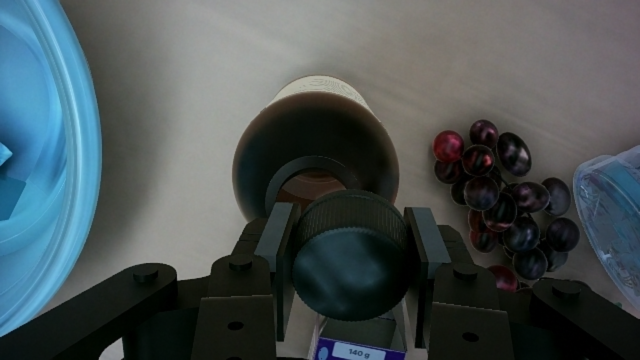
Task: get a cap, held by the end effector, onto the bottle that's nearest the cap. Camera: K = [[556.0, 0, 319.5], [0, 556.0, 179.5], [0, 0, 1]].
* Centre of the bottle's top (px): [313, 204]
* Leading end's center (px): [351, 238]
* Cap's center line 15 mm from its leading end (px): [350, 271]
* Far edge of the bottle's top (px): [316, 250]
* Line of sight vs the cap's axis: 34 deg
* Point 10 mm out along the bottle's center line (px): [313, 213]
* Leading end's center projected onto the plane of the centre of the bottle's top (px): [346, 204]
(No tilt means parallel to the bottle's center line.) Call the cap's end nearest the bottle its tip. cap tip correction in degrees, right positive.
-4
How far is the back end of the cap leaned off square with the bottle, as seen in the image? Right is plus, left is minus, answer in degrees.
-4°
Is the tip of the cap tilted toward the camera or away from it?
toward
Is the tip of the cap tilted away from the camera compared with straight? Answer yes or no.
no
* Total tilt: 14 deg
